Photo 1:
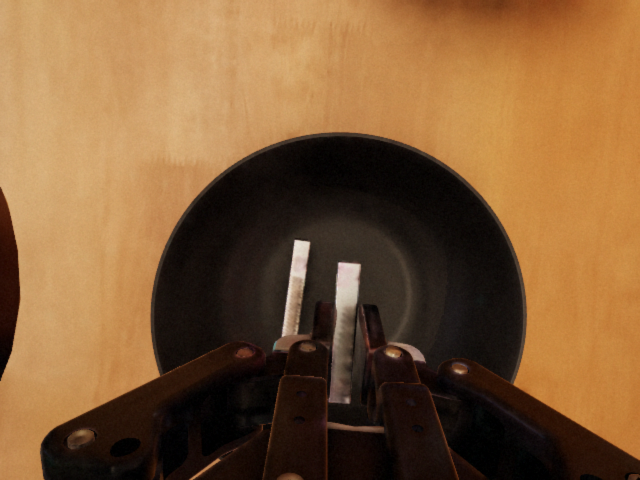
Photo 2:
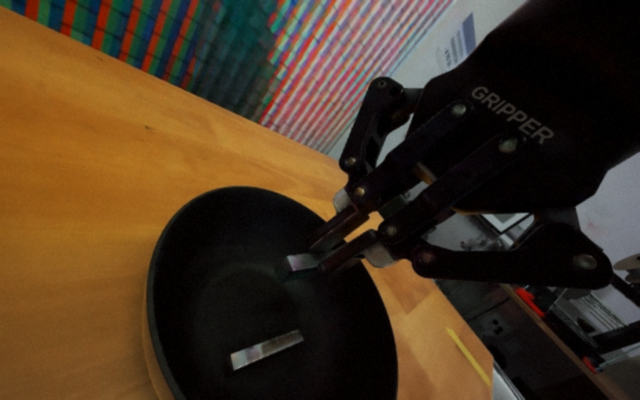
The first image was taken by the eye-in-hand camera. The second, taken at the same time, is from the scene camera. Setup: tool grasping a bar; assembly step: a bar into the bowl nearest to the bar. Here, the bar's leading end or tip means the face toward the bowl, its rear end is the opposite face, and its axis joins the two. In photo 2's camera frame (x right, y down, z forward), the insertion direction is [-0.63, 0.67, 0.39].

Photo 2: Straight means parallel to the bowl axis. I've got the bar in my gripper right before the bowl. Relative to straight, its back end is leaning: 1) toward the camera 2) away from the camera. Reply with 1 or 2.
1
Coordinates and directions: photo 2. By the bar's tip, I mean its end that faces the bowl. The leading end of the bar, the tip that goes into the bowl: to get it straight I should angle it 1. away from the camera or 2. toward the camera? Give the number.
2
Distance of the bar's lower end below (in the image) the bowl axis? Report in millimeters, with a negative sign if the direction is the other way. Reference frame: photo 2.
-1.0
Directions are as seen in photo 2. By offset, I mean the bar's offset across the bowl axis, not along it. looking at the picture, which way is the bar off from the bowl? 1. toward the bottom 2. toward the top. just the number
2
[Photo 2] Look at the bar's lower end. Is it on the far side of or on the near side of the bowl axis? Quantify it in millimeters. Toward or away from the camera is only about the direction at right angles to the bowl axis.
1.2 mm to the near side
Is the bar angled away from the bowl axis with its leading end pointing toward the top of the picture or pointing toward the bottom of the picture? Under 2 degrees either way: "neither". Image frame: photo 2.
neither
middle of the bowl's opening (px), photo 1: (340, 323)
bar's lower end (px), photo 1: (343, 326)
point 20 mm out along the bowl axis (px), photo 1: (343, 336)
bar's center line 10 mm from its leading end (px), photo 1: (344, 331)
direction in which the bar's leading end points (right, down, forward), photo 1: [0.01, -0.02, 1.00]
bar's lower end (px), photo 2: (312, 268)
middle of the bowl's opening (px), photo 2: (304, 277)
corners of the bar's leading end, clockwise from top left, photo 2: (273, 268), (335, 257), (341, 268), (279, 284)
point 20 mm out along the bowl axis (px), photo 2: (323, 260)
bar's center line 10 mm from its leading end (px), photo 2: (321, 260)
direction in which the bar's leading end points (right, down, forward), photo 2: [-0.60, 0.66, 0.46]
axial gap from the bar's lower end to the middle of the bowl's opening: 10.5 mm
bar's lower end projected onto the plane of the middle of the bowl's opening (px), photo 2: (302, 277)
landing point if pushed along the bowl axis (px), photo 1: (341, 320)
